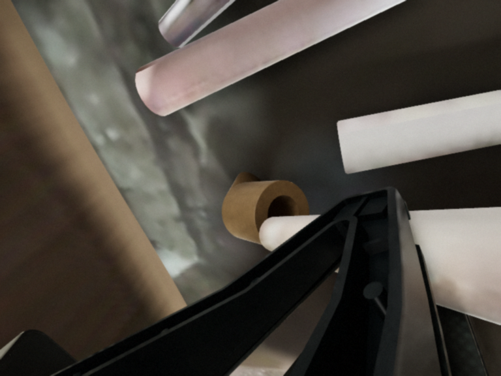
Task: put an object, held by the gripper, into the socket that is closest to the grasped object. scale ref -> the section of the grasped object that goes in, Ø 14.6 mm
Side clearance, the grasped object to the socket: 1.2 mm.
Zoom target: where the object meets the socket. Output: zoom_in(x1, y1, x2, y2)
zoom_in(170, 180, 310, 320)
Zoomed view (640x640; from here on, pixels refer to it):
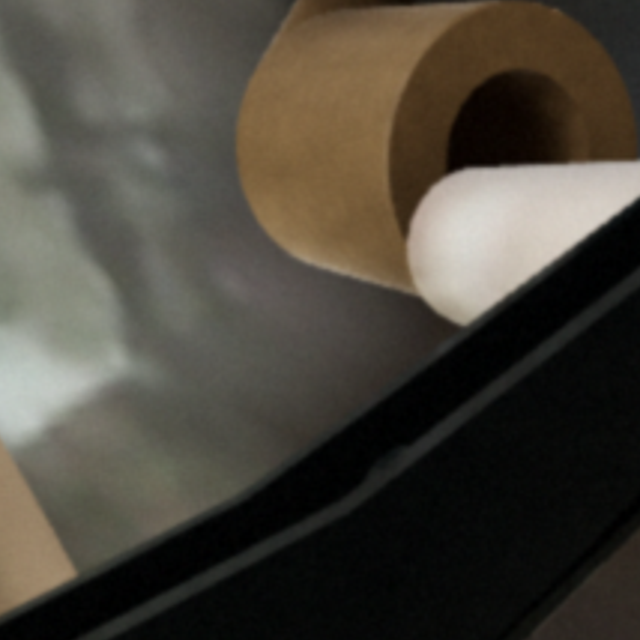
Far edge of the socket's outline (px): [588, 170]
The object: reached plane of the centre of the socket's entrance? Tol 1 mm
No
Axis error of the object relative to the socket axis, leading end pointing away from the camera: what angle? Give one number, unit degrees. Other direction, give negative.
+7
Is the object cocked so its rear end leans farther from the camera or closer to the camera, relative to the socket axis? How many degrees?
Closer, 7°
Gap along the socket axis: 10 mm
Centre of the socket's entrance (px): [520, 157]
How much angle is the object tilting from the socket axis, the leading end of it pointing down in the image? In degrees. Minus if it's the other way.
+3
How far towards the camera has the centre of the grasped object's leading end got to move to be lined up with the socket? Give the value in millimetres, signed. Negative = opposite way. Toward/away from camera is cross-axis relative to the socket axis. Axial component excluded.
-11
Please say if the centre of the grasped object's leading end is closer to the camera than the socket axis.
Yes
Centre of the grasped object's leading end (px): [473, 245]
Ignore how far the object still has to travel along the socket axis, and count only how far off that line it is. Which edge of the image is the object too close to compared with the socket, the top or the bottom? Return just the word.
bottom
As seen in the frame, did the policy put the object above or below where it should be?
Below
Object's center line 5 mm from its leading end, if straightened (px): [509, 253]
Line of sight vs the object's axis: 29°
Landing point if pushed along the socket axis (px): [411, 232]
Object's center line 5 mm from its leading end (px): [503, 249]
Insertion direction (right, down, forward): [-0.51, 0.01, 0.86]
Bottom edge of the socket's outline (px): [507, 247]
